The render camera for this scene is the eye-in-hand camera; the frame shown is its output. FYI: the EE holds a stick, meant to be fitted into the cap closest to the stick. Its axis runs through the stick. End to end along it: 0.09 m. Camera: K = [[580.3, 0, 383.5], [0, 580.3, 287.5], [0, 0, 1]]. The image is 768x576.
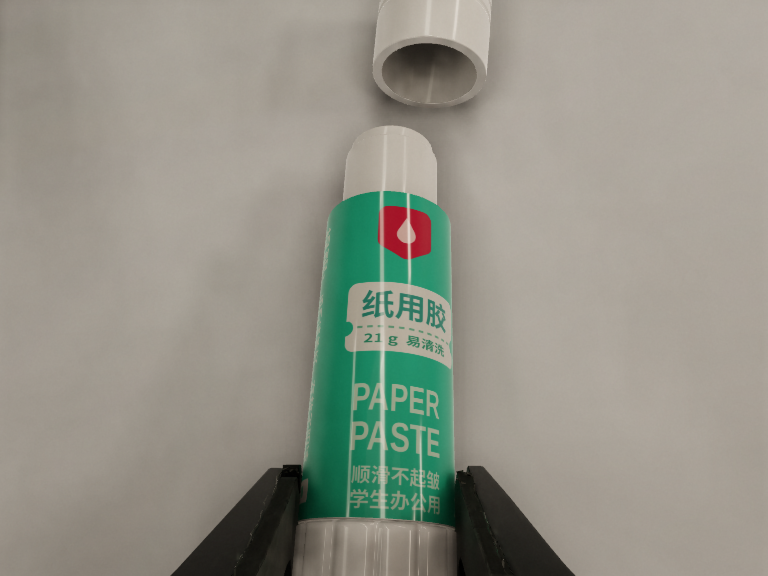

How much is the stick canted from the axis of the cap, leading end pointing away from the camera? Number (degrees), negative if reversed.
11
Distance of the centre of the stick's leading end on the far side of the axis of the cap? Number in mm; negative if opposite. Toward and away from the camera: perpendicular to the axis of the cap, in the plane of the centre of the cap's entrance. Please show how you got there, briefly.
Leading end at (391, 153), cap at (428, 75)
Gap along the axis ≈ 18.1 mm
Pushed straight in, it lands at (399, 81)
Its miss has a component of 8.6 px further from the camera
Scale that way ≈ 2.78 px/mm
Offset = 8.6 / 2.78 = 3.1 mm
=> 3.1
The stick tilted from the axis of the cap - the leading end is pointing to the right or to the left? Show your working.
Leading end at (391, 153)
50 mm back along its center line: (382, 373)
If it were straight, that would be at (367, 384)
The difference has a component of 14.9 px to the right
At about 5.38 px/mm, that's 14.9 / 5.38 = 2.8 mm
Its tail end leans asin(2.8 / 50) = 3° that way, so its leading end points to the left
=> Left
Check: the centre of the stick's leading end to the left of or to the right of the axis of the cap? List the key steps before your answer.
Leading end at (391, 153), cap at (428, 75)
Gap along the axis ≈ 18.1 mm
Pushed straight in, it lands at (399, 81)
Its miss has a component of 28.6 px to the left
Scale that way ≈ 4.49 px/mm
Offset = 28.6 / 4.49 = 6.4 mm
=> Left
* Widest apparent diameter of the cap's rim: 95 px
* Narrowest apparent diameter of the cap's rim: 60 px
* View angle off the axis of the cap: 54°
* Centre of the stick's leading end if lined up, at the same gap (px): (422, 149)
